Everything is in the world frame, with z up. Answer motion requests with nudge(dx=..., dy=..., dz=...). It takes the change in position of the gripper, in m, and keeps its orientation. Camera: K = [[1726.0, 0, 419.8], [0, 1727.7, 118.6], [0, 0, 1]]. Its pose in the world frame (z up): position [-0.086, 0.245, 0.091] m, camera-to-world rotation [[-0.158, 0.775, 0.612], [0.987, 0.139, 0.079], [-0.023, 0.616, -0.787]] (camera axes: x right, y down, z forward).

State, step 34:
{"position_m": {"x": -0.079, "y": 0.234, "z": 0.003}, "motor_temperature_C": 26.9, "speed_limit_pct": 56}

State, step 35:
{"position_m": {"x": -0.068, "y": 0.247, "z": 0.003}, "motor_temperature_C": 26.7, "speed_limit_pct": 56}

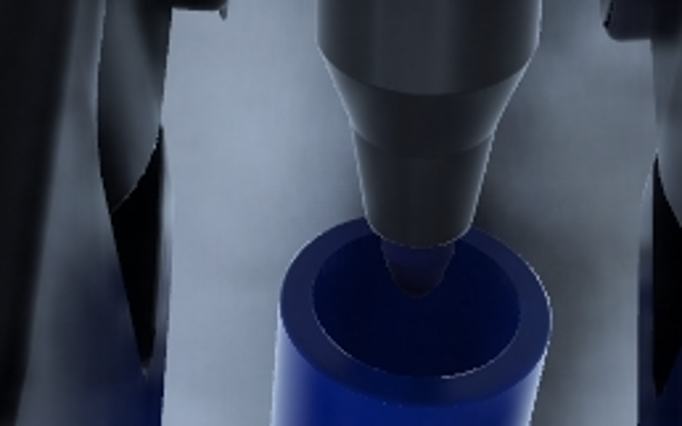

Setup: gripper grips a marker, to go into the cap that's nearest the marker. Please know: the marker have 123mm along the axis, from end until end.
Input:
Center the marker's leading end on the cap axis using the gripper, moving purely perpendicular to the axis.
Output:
nudge(dx=0.000, dy=0.000, dz=0.001)
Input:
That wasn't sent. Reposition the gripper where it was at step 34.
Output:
nudge(dx=-0.011, dy=-0.013, dz=0.000)
